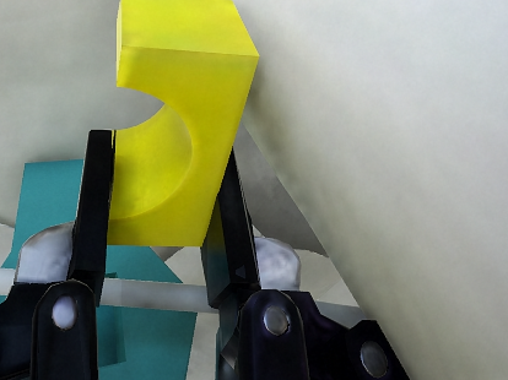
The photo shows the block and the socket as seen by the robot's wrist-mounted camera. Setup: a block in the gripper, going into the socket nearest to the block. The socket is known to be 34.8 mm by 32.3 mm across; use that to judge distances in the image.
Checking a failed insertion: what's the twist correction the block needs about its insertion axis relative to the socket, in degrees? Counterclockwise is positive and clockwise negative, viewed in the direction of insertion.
10.6°
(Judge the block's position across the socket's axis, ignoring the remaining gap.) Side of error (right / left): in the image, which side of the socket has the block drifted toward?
Right
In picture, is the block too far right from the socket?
Yes
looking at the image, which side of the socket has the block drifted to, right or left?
right
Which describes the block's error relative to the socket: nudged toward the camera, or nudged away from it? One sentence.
It's nudged toward the camera.
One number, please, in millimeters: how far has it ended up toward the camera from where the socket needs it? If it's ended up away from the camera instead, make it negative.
+5.7 mm
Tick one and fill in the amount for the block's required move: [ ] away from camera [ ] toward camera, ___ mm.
Away from camera, 5.7 mm
